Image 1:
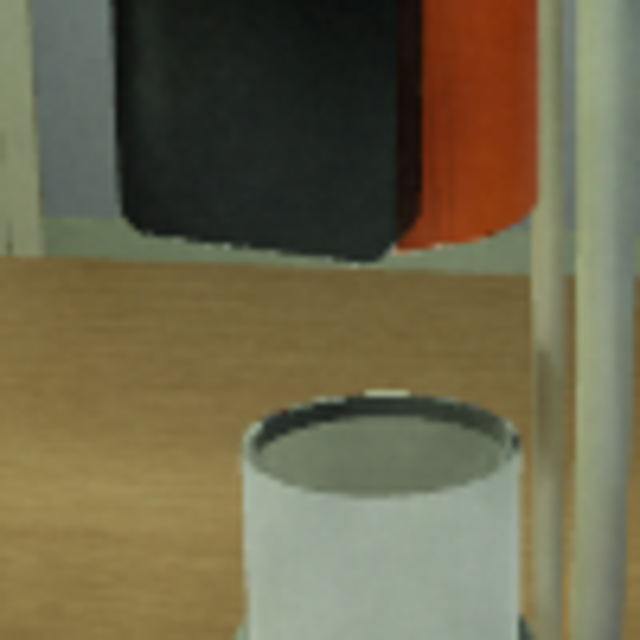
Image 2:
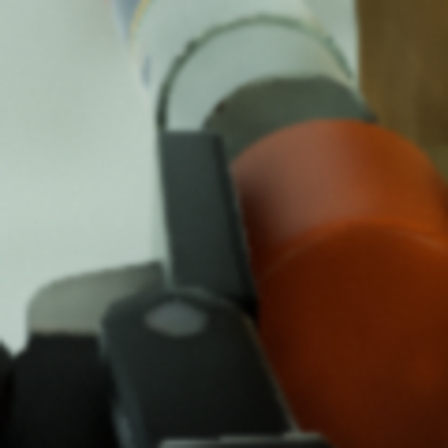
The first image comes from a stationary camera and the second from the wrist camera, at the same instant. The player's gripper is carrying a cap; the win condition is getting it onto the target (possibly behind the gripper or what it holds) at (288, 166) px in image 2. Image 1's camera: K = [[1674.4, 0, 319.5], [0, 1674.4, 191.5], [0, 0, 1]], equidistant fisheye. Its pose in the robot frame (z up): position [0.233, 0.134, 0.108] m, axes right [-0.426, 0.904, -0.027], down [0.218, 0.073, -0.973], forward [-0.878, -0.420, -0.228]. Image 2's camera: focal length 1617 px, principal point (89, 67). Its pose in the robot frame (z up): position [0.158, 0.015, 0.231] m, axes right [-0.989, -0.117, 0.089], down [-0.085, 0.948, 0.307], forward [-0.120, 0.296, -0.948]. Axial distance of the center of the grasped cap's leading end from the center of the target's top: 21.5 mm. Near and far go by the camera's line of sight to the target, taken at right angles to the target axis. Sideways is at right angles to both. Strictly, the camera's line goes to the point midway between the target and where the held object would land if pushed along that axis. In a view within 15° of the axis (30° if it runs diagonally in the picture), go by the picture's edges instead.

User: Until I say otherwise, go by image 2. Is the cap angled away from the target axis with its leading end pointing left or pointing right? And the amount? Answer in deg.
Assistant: Right, 5°
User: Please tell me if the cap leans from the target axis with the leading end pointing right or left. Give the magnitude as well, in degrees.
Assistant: Right, 5°
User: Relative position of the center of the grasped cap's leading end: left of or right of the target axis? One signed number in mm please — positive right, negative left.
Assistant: -0.1
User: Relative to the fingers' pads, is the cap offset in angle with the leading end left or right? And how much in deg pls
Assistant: Right, 1°
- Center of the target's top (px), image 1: (381, 441)
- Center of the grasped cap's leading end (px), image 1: (372, 196)
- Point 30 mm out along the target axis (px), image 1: (374, 94)
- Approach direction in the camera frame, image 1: [0.03, 0.97, 0.23]
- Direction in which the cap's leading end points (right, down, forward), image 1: [0.03, 0.95, 0.32]
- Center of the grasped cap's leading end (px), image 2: (327, 238)
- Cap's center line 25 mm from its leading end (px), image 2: (365, 355)
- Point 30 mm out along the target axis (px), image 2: (349, 274)
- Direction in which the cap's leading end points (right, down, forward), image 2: [0.00, -0.33, 0.94]
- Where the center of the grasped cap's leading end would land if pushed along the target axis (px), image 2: (286, 164)
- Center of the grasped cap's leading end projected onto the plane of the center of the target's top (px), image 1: (377, 442)
